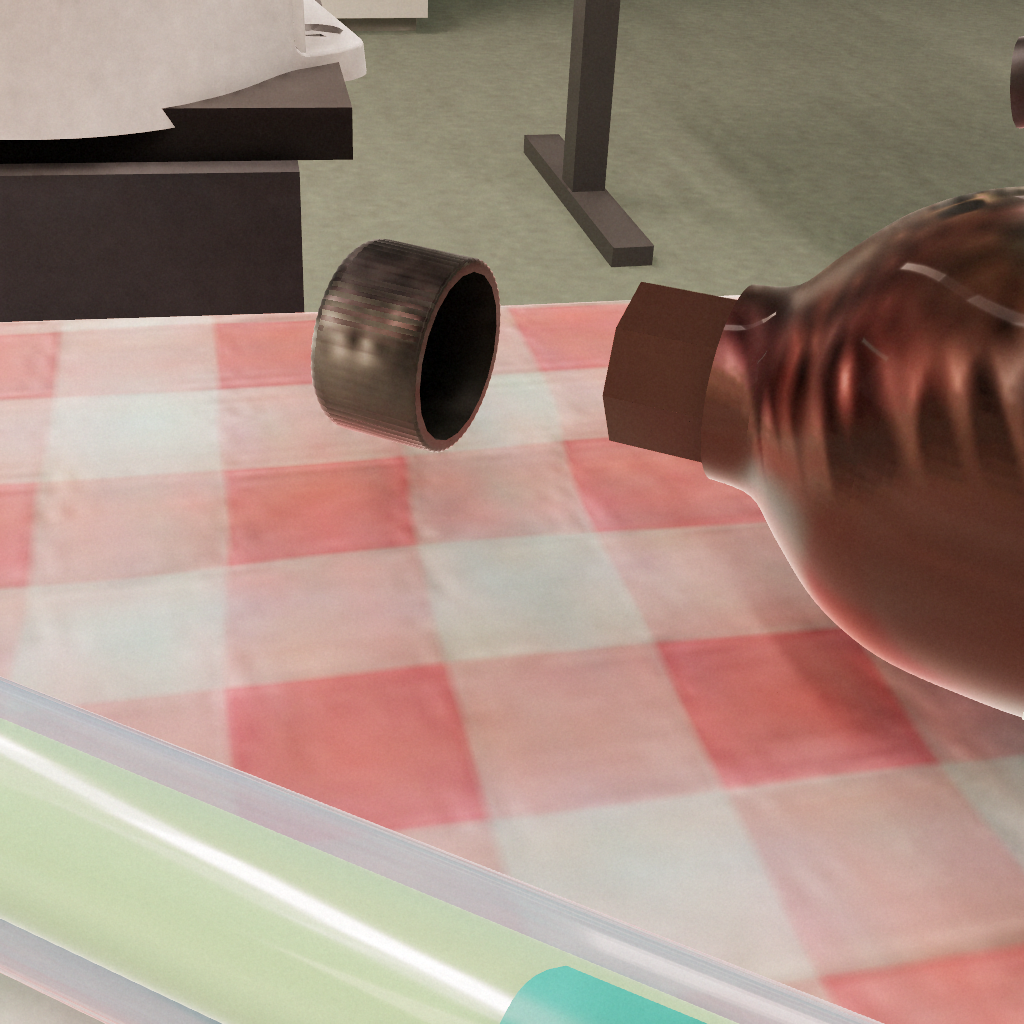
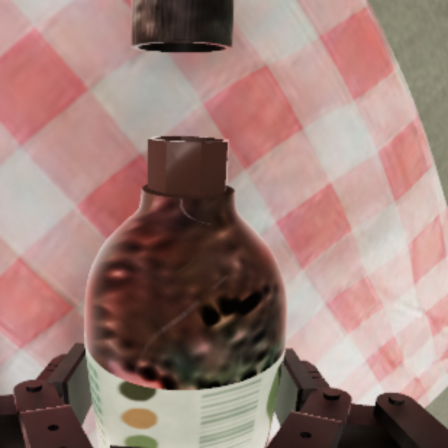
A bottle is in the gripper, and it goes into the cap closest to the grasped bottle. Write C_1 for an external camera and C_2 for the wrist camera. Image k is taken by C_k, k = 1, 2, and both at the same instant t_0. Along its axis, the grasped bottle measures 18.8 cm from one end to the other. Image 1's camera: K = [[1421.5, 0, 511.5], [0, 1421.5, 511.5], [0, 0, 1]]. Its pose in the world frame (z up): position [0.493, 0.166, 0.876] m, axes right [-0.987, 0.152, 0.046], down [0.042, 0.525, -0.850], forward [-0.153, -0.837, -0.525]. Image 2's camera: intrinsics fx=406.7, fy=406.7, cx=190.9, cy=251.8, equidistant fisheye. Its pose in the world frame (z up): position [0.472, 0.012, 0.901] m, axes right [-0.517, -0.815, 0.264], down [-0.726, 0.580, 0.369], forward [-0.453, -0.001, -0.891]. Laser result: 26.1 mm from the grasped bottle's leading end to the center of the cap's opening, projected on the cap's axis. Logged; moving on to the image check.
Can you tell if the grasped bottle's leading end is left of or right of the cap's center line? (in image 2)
Right
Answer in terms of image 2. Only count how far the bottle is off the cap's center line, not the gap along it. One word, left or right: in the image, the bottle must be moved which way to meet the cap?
left
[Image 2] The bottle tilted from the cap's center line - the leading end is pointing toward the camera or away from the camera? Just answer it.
Away
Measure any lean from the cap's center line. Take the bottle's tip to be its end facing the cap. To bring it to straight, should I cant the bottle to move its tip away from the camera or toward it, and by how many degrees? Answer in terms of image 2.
Tip toward the camera, 2°
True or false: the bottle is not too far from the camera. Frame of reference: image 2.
True
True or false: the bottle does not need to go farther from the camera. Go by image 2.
False
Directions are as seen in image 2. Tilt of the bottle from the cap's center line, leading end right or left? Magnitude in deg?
Right, 1°
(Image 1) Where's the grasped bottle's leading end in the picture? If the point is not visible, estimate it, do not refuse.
(635, 361)
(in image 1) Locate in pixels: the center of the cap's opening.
(459, 357)
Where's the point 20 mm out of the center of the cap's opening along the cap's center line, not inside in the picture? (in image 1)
(587, 388)
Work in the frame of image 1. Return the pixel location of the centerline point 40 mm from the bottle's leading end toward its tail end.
(928, 423)
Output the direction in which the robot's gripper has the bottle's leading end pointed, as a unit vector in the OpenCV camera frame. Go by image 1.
[-0.90, -0.23, 0.36]
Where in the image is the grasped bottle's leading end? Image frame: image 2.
(189, 138)
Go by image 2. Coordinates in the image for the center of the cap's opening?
(181, 47)
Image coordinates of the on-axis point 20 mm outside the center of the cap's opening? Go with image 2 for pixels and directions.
(180, 116)
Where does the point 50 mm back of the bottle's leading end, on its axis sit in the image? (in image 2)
(185, 300)
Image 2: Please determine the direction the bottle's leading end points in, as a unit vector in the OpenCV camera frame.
[0.03, -0.94, -0.34]
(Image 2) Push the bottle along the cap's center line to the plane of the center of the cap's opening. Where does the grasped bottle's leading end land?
(191, 46)
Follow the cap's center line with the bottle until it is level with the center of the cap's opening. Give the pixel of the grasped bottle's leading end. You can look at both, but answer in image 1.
(464, 322)
